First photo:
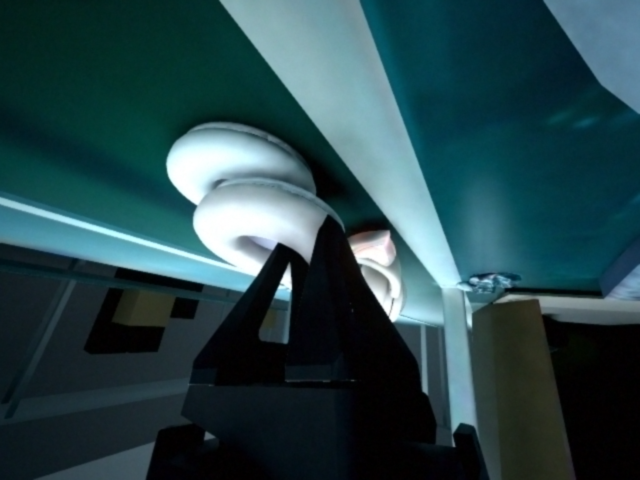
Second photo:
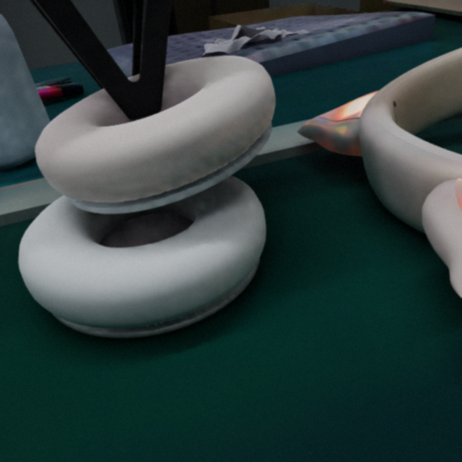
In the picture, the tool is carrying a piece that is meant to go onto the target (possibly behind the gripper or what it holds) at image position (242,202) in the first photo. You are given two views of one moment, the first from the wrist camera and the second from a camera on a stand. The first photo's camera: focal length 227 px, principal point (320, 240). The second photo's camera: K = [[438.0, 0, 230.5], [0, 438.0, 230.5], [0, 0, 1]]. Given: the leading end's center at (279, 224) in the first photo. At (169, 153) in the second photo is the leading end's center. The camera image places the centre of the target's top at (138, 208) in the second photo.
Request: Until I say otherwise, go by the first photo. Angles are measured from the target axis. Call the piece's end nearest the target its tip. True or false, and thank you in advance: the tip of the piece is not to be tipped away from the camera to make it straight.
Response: True
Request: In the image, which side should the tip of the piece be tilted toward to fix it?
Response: Left
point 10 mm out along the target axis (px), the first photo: (238, 215)
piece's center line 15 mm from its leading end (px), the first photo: (273, 243)
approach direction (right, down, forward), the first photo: [0.11, -0.94, 0.33]
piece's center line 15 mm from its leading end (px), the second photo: (155, 120)
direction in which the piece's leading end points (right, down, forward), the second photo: [0.27, 0.79, 0.55]
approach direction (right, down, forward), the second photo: [0.10, 0.84, 0.53]
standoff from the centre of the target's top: 11.1 mm
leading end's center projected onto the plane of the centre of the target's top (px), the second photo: (173, 177)
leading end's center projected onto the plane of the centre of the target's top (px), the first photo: (282, 209)
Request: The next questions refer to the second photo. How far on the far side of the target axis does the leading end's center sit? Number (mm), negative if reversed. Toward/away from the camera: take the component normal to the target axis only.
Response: +22.4
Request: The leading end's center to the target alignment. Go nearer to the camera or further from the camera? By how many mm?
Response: nearer, 22.4 mm
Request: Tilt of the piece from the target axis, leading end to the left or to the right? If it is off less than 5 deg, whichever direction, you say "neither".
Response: right
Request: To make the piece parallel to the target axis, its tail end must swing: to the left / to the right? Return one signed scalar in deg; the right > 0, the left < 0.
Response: +10
